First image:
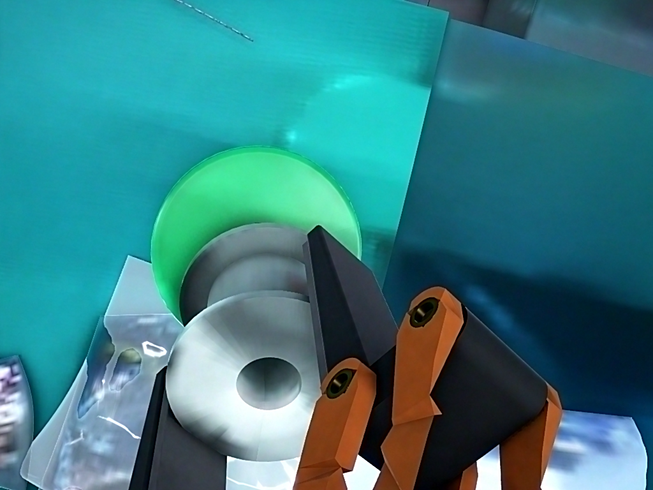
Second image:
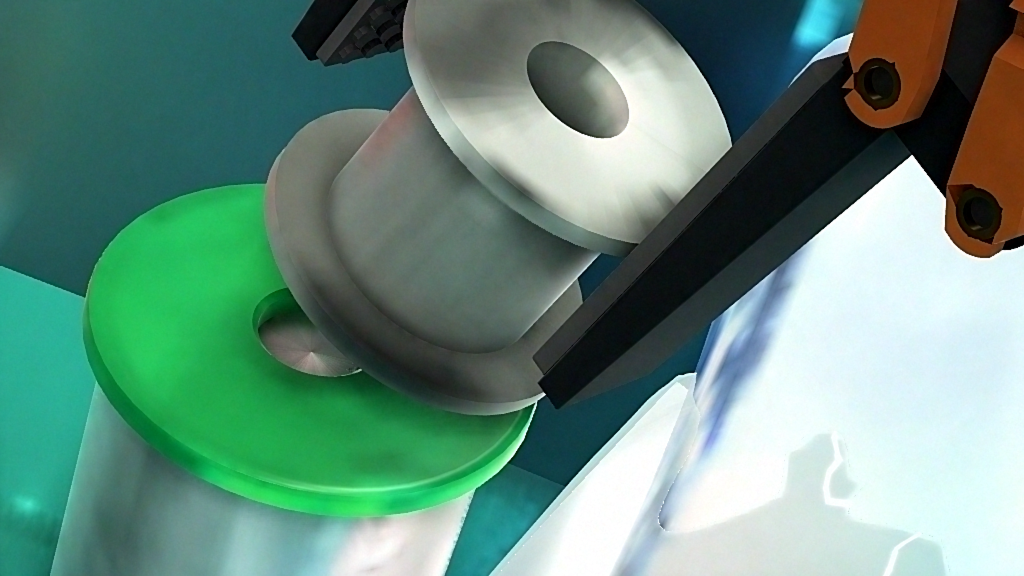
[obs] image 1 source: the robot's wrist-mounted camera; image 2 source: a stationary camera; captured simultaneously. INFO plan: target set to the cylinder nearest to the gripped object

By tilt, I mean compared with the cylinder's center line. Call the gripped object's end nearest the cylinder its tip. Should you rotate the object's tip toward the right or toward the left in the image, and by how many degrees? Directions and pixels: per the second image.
Toward the right, 19°

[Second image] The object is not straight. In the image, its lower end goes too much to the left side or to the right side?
left

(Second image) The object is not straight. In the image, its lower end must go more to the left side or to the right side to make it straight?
right

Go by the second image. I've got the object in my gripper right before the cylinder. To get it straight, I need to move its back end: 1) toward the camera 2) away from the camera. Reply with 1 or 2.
2

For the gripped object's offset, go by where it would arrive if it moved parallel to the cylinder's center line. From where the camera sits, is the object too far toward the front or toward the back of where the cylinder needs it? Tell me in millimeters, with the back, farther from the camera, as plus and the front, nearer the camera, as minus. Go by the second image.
+1.8 mm

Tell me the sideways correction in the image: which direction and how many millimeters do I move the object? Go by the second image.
Left, 11.3 mm

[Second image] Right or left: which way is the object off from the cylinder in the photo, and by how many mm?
Right, 11.3 mm

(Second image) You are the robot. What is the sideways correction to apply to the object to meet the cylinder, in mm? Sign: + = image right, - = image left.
-11.3 mm
